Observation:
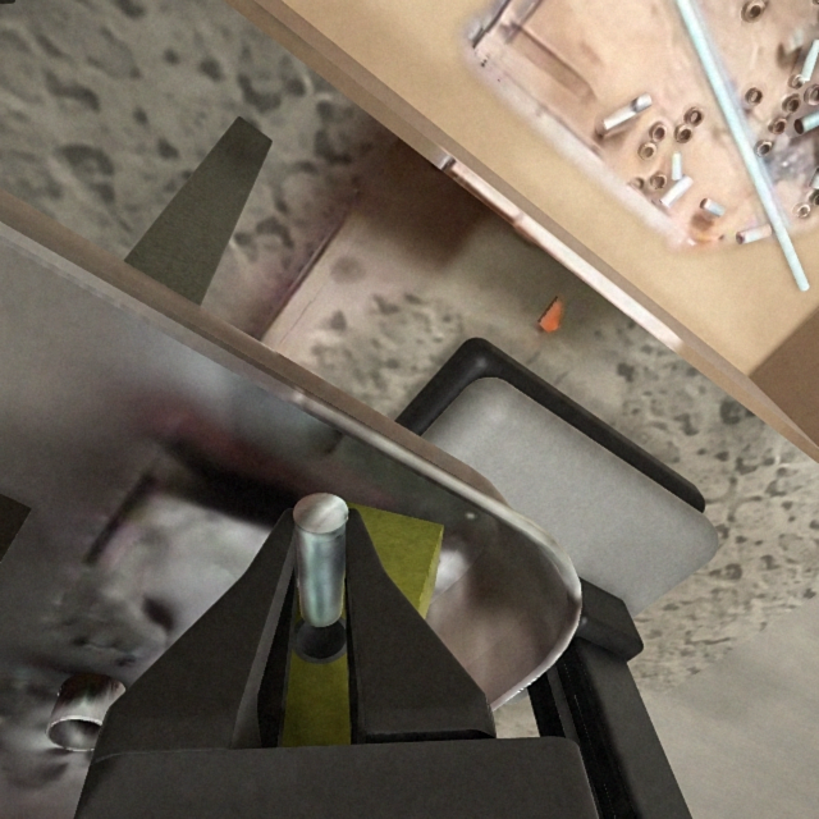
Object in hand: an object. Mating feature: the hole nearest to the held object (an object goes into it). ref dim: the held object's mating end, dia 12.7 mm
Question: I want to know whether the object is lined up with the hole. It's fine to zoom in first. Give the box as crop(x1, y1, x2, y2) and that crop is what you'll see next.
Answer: crop(180, 500, 410, 730)
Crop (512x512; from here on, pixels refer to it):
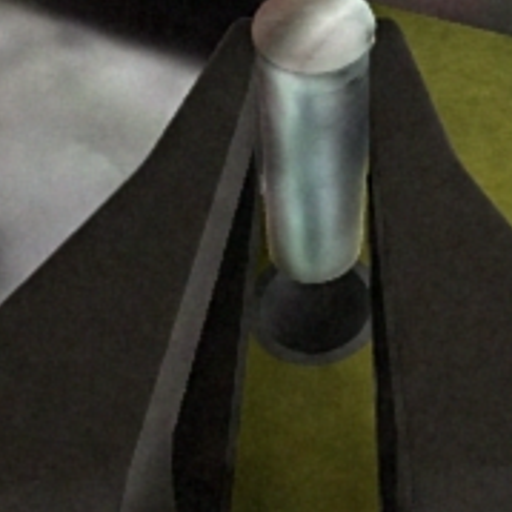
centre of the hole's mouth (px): [315, 305]
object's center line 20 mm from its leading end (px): [314, 145]
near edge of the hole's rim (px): [315, 353]
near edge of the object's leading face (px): [314, 285]
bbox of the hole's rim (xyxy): [260, 259, 371, 353]
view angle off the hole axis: 37 deg
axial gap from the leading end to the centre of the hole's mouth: 7.8 mm
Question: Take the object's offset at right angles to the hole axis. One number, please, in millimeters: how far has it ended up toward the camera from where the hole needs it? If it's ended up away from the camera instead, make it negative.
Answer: -3.3 mm
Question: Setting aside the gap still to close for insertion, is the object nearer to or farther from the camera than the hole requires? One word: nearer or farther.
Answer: farther
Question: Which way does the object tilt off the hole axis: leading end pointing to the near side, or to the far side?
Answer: far side
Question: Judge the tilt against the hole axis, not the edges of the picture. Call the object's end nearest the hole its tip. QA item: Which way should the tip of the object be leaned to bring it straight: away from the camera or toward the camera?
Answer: The tip should be leaned 4° toward the camera.
